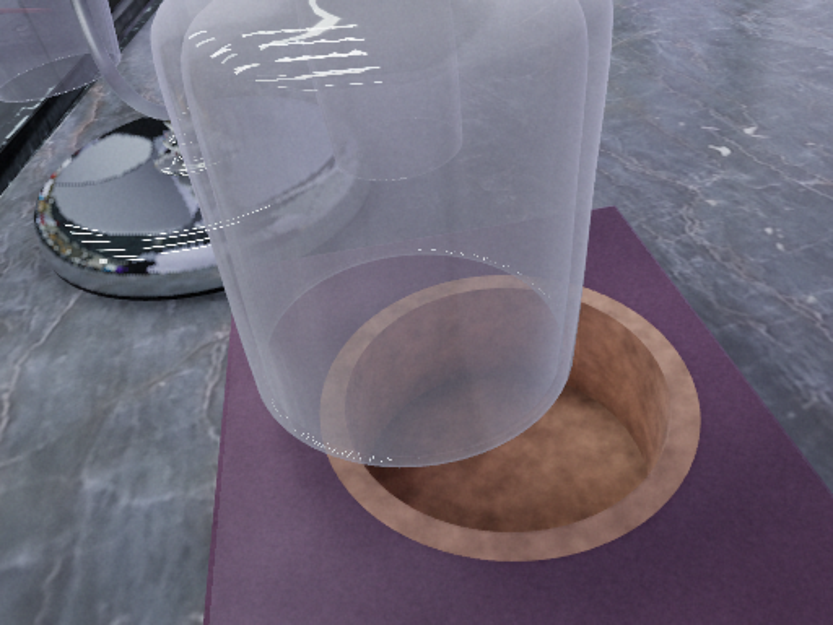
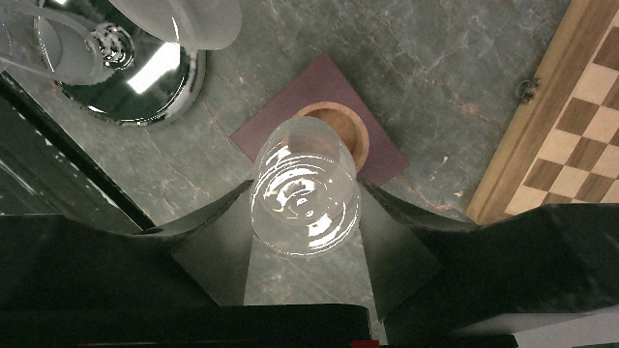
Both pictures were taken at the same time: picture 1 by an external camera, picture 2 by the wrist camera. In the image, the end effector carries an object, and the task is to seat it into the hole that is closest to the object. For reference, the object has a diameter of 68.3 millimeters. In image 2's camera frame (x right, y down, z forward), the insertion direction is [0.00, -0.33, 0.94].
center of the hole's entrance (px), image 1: (502, 387)
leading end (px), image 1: (412, 340)
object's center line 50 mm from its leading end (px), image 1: (391, 119)
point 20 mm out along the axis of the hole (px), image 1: (501, 319)
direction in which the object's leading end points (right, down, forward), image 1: [0.07, 0.77, 0.64]
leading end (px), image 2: (304, 154)
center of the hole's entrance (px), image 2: (325, 146)
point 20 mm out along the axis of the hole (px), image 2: (326, 152)
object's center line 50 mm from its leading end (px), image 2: (304, 171)
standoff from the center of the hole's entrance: 10.7 mm
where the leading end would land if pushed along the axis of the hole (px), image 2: (304, 151)
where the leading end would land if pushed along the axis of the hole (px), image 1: (417, 374)

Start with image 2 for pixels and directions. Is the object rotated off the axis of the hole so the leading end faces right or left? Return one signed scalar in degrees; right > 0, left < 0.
-1

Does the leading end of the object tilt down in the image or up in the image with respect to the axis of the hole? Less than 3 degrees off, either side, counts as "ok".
ok

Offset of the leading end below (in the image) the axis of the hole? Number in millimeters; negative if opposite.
4.6

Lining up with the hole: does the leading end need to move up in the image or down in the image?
up

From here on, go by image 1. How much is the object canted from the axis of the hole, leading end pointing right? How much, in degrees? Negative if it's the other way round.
-2

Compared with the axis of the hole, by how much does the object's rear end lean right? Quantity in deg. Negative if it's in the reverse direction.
2

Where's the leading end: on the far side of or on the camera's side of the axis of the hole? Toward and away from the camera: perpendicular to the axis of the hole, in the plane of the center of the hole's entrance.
far side

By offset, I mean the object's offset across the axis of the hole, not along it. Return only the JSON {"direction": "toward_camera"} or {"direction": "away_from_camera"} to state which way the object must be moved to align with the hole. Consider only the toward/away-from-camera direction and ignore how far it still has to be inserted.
{"direction": "toward_camera"}
